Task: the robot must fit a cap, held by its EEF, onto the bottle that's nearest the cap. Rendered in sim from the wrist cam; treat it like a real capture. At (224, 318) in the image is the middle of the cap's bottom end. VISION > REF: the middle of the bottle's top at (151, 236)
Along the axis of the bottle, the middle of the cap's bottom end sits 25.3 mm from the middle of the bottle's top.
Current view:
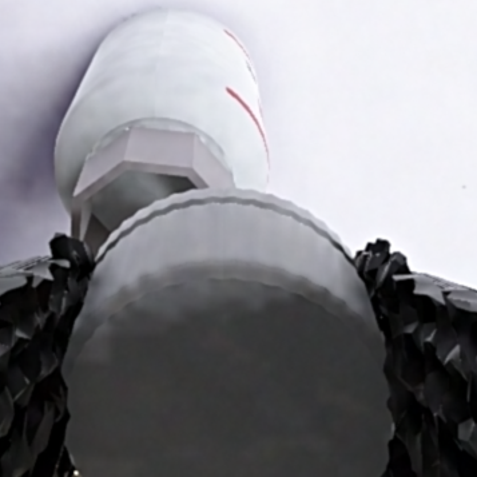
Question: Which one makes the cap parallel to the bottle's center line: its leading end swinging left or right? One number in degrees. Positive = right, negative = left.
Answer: -1.1

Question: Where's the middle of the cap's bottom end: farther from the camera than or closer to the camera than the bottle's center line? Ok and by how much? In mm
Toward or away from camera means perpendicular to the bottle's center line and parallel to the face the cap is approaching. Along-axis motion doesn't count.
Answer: 7.4 mm closer

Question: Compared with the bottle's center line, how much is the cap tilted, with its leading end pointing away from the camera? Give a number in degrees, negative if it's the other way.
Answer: 5.5

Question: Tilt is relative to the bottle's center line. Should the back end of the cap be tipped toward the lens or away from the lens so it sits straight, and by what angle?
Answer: Away from the lens, 5.5°

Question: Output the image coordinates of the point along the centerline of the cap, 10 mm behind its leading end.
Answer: (225, 383)

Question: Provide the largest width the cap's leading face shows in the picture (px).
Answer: 290

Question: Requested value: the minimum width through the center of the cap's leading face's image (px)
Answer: 255

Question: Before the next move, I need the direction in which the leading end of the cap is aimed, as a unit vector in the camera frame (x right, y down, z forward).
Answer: [0.07, -0.24, 0.97]

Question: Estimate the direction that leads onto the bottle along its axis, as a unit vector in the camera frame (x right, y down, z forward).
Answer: [0.05, -0.33, 0.94]

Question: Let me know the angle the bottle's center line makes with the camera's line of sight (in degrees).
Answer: 33.3

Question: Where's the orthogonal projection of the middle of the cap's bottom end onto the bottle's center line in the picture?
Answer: (131, 367)

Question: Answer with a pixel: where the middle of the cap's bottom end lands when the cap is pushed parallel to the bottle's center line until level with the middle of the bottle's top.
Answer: (222, 195)
